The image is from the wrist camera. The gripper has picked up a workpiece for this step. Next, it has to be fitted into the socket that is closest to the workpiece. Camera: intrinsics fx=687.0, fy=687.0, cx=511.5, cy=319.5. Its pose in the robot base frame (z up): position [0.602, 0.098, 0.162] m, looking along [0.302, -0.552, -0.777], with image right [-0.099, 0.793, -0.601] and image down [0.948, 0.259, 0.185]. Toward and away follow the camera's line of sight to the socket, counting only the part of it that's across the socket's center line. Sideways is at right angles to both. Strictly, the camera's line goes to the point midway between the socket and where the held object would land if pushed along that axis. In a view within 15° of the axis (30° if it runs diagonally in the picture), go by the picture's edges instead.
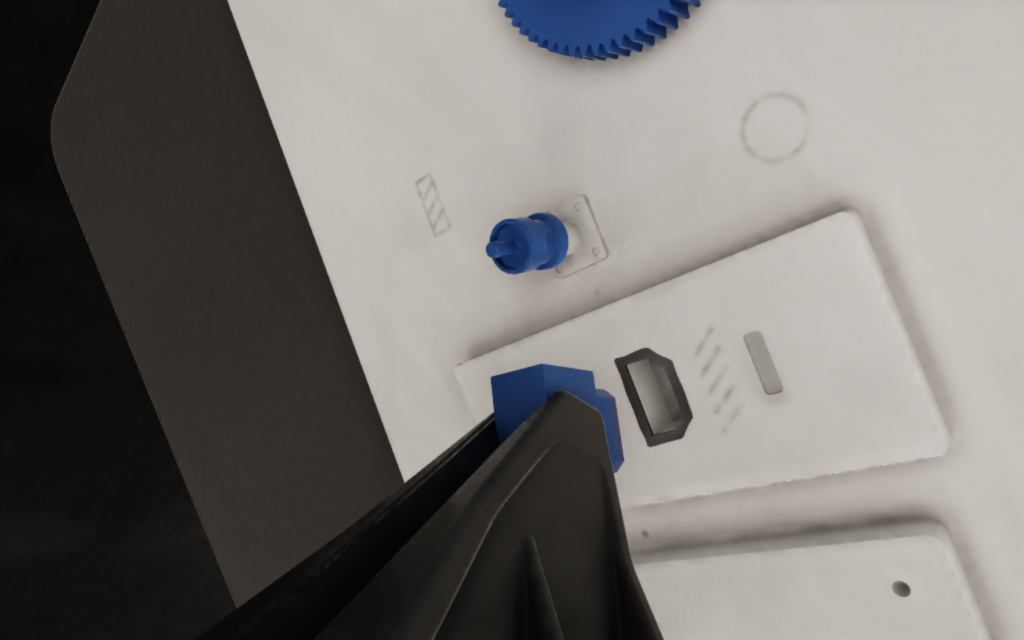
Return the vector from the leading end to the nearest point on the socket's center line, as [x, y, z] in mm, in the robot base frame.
[2.5, -3.2, 0.0]
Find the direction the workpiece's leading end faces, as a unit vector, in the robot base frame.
[0.30, 0.11, -0.95]
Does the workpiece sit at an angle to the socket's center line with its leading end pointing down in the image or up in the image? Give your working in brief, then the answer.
Leading end at (603, 431)
10 mm back along its center line: (575, 431)
If it were straight, that would be at (576, 448)
The difference has a component of 15.1 px up in the image
At about 5.35 px/mm, that's 15.1 / 5.35 = 2.8 mm
Its back end leans asin(2.8 / 10) = 16° that way, so its leading end points down in the image
Answer: down
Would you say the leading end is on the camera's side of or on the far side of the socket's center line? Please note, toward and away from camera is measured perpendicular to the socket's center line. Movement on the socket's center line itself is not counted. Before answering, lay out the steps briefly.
Leading end at (603, 431), socket at (655, 395)
Gap along the axis ≈ 31.7 mm
Pushed straight in, it lands at (669, 390)
Its miss has a component of 14.6 px towards the camera
Scale that way ≈ 3.64 px/mm
Offset = 14.6 / 3.64 = 4.0 mm
Answer: camera's side
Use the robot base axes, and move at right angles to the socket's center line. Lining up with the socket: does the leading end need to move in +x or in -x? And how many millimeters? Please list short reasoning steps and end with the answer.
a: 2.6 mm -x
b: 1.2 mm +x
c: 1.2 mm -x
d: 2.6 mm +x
Move down in the image ≈ -0.6 mm, along [0.68, 0.74, 0.00]
Move away from the camera ≈ 4.0 mm, along [0.74, -0.68, 0.00]
x: -0.6 × 0.68 + 4.0 × 0.74 = 2.6 mm
Answer: d
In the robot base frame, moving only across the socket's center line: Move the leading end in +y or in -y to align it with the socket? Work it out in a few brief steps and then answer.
Move down in the image ≈ -0.6 mm, along [0.68, 0.74, 0.00]
Move away from the camera ≈ 4.0 mm, along [0.74, -0.68, 0.00]
y: -0.6 × 0.74 + 4.0 × -0.68 = -3.2 mm
Answer: -y
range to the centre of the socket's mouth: 17.0 cm
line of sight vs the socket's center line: 31°
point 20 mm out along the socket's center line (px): (615, 420)
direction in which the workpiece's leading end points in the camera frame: [0.62, 0.14, 0.77]
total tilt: 19°
